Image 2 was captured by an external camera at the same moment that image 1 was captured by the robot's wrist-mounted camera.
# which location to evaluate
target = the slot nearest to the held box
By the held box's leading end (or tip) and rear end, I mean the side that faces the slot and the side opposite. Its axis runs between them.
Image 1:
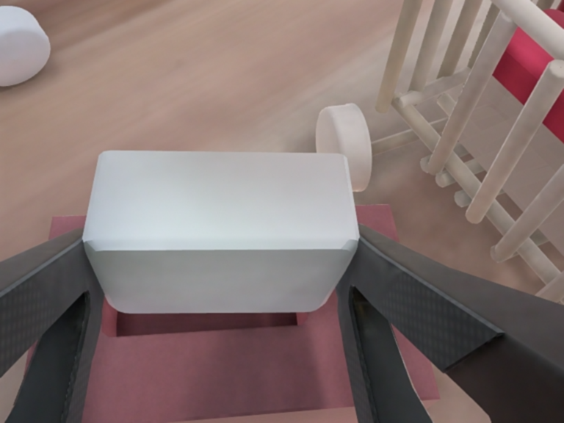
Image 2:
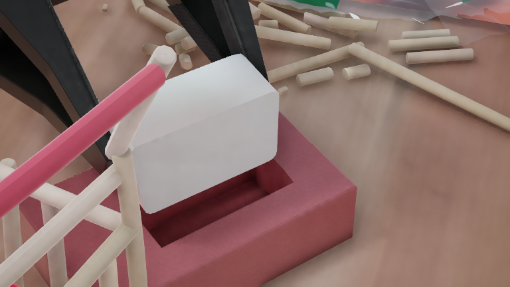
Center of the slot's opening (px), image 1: [205, 287]
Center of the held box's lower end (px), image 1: [223, 272]
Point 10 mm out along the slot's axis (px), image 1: [203, 270]
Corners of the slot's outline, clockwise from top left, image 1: [106, 253], [298, 244], [308, 324], [98, 338]
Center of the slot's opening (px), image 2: [210, 191]
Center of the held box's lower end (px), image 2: [193, 166]
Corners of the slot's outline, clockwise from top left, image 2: [124, 202], [255, 140], [295, 181], [161, 247]
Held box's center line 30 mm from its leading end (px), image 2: [191, 99]
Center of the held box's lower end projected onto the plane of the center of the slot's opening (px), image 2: [195, 193]
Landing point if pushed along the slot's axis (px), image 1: [223, 294]

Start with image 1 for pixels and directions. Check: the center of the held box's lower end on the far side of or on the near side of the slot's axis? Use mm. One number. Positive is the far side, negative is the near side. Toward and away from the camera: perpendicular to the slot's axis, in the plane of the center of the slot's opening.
-2.4

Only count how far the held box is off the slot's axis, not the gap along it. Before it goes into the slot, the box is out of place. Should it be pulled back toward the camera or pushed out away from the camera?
Pushed out

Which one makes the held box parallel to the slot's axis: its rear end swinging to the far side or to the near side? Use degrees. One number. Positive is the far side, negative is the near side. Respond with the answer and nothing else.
-1

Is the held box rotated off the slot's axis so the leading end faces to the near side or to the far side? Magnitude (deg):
Near side, 1°

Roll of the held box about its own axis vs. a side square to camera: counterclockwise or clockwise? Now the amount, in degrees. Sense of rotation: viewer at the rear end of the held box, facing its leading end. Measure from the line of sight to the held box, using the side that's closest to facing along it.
Clockwise, 3°

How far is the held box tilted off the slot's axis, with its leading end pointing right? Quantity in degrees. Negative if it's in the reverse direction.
0

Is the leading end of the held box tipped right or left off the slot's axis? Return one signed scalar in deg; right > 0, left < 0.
0

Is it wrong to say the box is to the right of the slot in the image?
No

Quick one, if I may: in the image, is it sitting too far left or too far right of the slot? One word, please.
right

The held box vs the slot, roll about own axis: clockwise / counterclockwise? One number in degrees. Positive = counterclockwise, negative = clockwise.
-3

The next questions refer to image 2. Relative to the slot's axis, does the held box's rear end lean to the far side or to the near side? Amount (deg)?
Near side, 1°

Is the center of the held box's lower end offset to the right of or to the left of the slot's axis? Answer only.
Left
